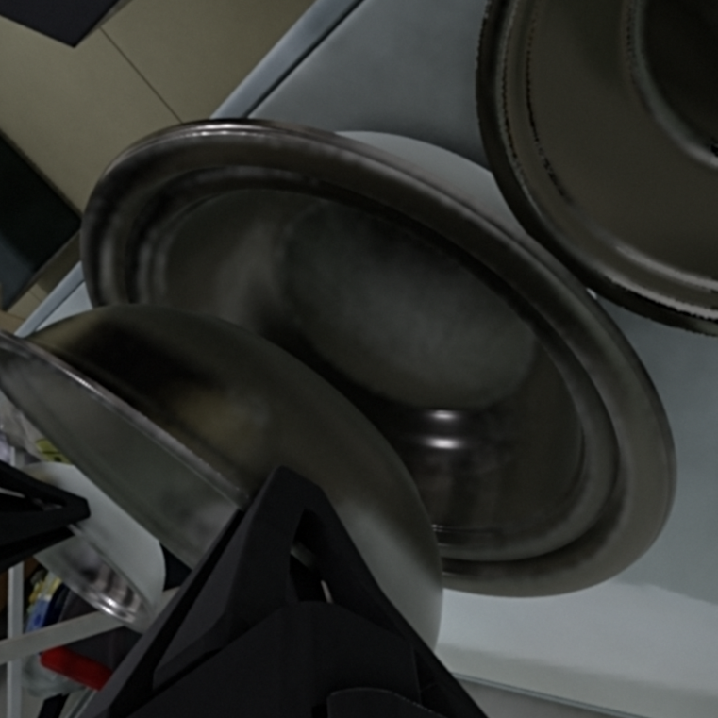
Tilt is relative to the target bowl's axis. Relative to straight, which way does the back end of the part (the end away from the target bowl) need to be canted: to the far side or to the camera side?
Camera side

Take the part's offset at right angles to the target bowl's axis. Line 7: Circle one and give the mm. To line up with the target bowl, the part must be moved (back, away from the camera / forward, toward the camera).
Back, away from the camera, 3.9 mm

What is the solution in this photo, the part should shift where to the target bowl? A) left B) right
B

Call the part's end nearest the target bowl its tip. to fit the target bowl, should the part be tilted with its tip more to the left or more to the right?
left
